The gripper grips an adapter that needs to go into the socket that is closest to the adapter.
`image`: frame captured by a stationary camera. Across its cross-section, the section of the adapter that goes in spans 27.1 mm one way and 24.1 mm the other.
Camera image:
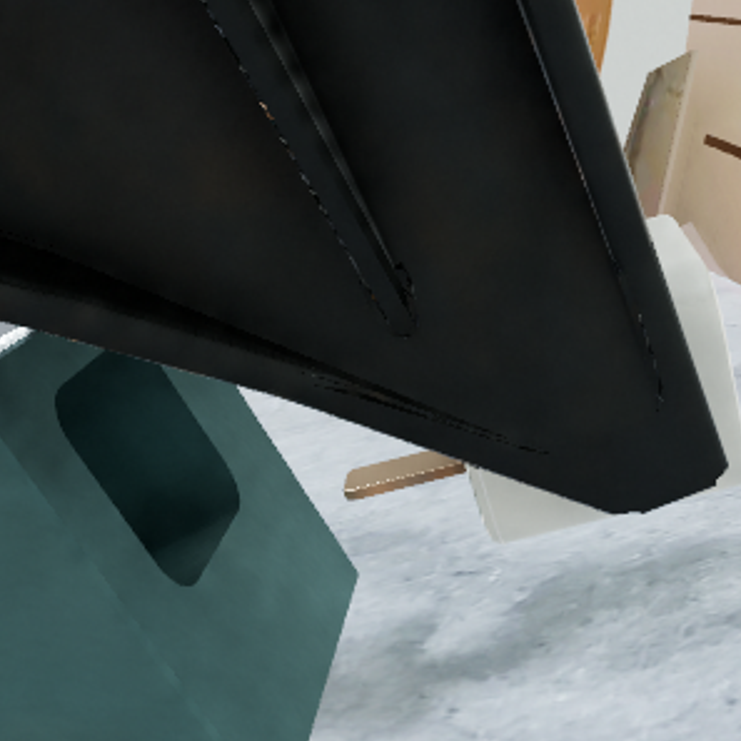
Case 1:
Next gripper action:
Tilt the adapter's tail end 13° up in the image and 5° toward the camera, pivoting on its leading end. Roll it 4° clockwise, as seen from its tail end. Shift the adapter 7 mm up in the image and 3 mm toward the camera. Then guide it straight in.
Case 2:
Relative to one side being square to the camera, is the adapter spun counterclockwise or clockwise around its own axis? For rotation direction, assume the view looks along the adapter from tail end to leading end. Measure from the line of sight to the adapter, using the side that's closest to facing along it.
counterclockwise
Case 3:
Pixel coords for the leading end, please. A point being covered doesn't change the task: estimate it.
(328, 438)
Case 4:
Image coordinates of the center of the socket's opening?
(157, 454)
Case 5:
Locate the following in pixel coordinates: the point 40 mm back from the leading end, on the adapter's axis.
(669, 352)
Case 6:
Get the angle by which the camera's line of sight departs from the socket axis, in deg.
64°
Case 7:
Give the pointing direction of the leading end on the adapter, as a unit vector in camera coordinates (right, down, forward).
[-0.97, 0.24, 0.04]
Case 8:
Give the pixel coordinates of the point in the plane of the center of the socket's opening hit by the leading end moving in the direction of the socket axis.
(200, 504)
